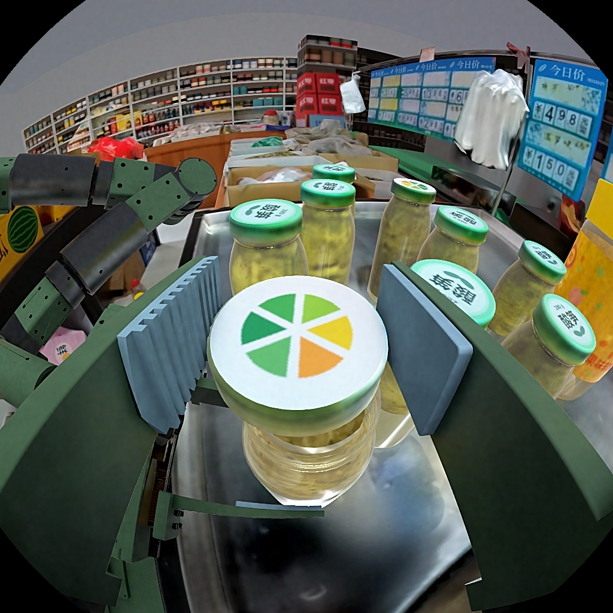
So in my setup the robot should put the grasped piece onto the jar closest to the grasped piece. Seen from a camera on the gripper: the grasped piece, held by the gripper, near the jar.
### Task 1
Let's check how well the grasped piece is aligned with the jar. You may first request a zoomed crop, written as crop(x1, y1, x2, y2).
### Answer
crop(120, 230, 410, 520)
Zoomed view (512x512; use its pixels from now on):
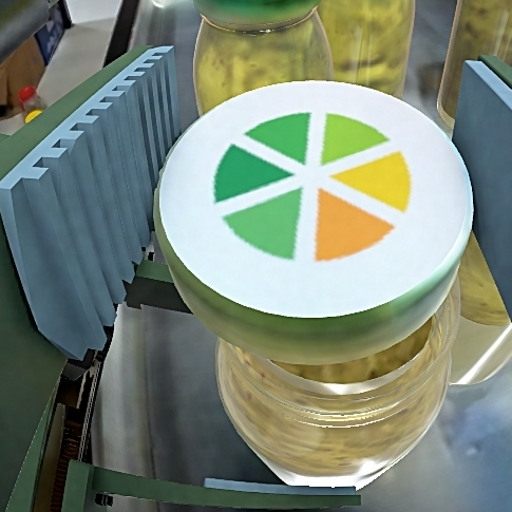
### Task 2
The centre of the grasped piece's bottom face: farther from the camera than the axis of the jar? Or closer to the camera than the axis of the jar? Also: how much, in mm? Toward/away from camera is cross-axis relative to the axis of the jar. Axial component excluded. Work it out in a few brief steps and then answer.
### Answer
Leading end at (313, 223), jar at (340, 279)
Gap along the axis ≈ 6.8 mm
Pushed straight on, it lands at (313, 244)
Its miss has a component of 33.9 px farther from the camera
Scale that way ≈ 4.63 px/mm
Offset = 33.9 / 4.63 = 7.3 mm
=> 7.3 mm farther
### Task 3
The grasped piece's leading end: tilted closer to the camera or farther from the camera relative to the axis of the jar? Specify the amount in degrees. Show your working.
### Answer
Leading end at (313, 223)
10 mm back along its center line: (312, 186)
If it were straight, that would be at (313, 186)
The difference has a component of 0.3 px closer to the camera
At about 4.74 px/mm, that's 0.3 / 4.74 = 0.1 mm
Its top leans asin(0.1 / 10) = 1° that way, so its leading end points farther from the camera
=> 1° farther
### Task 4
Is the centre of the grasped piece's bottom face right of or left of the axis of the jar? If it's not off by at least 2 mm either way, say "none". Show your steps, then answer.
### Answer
Leading end at (313, 223), jar at (340, 279)
Gap along the axis ≈ 6.8 mm
Pushed straight on, it lands at (313, 244)
Its miss has a component of 27.6 px left
Scale that way ≈ 5.5 px/mm
Offset = 27.6 / 5.5 = 5.0 mm
=> left
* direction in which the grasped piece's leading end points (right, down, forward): [-0.01, 0.73, 0.68]
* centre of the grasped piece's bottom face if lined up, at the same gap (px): (341, 259)
